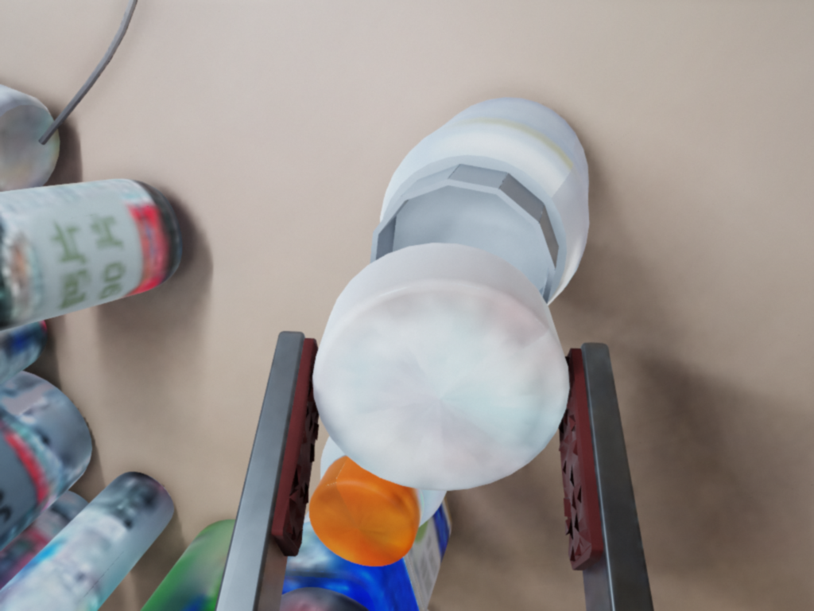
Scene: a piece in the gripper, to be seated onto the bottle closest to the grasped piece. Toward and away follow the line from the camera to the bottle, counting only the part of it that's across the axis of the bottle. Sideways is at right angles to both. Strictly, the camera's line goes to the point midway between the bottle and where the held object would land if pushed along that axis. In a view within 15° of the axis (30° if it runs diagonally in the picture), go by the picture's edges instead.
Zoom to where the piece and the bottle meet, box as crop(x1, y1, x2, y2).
crop(220, 110, 640, 530)
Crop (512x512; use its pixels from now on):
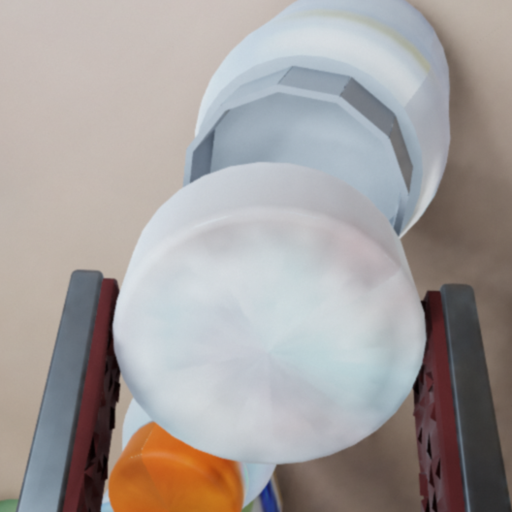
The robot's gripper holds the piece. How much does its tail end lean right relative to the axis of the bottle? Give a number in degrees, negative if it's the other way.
12
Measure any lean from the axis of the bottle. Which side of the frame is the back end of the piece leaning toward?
Right
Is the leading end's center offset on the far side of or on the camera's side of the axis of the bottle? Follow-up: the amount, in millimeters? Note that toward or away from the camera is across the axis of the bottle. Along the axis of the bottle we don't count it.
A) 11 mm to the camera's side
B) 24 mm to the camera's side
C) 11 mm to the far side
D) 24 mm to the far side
C
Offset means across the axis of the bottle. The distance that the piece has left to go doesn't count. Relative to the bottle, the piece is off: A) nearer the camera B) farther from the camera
B
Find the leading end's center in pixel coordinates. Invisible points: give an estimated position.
[267, 287]
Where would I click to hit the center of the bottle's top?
[289, 199]
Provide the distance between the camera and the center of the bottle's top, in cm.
15.0 cm
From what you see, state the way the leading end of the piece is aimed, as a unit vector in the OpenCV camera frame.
[0.05, -0.47, 0.88]
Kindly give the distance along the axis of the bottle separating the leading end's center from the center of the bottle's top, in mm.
15 mm
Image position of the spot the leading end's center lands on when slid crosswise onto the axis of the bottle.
[273, 230]
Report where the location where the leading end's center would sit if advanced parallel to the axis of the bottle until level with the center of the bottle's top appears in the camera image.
[283, 253]
